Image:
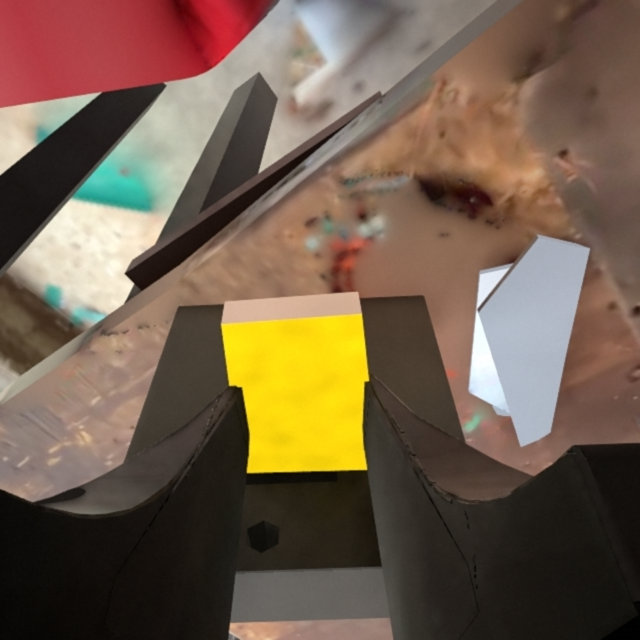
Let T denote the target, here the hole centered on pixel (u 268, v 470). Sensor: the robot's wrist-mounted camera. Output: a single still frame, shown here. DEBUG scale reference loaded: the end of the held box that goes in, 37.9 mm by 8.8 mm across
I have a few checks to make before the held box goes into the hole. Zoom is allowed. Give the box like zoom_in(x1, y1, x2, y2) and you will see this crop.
zoom_in(130, 250, 510, 630)
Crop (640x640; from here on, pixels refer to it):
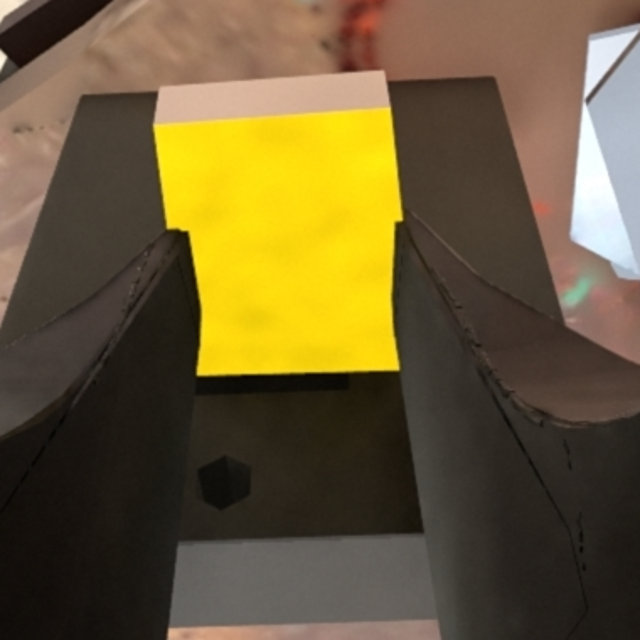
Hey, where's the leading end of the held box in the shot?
(302, 351)
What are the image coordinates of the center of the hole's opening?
(232, 371)
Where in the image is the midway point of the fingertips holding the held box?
(289, 206)
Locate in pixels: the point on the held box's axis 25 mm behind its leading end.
(302, 241)
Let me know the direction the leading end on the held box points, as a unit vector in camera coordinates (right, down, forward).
[-0.01, 0.80, 0.59]
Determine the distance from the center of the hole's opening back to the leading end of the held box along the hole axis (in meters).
0.0023
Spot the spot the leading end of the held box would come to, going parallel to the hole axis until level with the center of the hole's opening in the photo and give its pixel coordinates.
(303, 360)
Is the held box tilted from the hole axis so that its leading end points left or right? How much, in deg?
3.2° left
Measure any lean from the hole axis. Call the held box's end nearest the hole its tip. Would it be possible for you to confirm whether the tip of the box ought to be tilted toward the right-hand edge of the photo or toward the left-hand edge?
It ought to be tilted toward the right-hand edge.
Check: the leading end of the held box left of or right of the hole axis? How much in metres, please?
0.0119 m right
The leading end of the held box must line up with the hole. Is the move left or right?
left
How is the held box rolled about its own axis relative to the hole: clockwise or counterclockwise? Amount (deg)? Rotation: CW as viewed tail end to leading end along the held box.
2.0° counterclockwise
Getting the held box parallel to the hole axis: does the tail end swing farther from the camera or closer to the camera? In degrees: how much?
1.8° farther
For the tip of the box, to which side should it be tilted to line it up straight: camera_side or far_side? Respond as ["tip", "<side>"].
["tip", "camera_side"]
